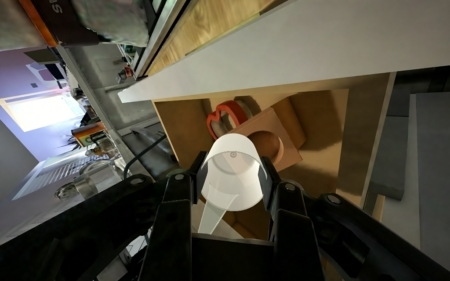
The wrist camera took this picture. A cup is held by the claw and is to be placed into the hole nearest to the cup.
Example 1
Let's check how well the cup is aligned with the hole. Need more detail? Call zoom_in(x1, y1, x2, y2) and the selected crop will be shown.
zoom_in(120, 40, 300, 220)
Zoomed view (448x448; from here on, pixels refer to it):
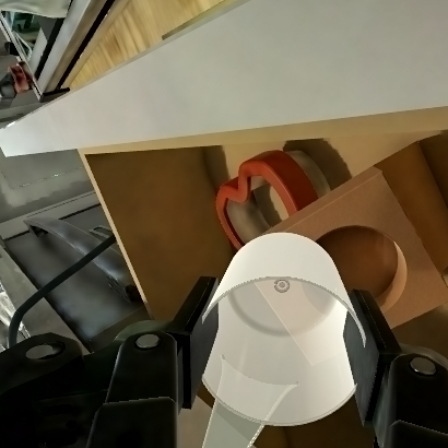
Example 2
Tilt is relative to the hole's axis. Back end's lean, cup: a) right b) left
a
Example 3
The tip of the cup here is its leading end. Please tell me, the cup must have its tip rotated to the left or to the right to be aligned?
To the right.
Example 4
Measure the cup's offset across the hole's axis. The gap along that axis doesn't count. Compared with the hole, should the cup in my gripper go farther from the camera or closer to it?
It should go farther from the camera.
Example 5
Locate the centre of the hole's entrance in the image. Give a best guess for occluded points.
(352, 275)
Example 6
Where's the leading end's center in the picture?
(282, 284)
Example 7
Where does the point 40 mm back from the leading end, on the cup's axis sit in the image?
(280, 339)
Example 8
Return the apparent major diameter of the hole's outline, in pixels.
107 px
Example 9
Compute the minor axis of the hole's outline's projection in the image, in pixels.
96 px
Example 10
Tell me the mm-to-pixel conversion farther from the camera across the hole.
2.0
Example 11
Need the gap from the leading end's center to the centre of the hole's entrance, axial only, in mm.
23.9 mm
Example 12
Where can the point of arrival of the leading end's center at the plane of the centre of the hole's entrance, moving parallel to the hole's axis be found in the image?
(285, 264)
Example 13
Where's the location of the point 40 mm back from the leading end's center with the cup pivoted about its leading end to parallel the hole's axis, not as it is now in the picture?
(272, 338)
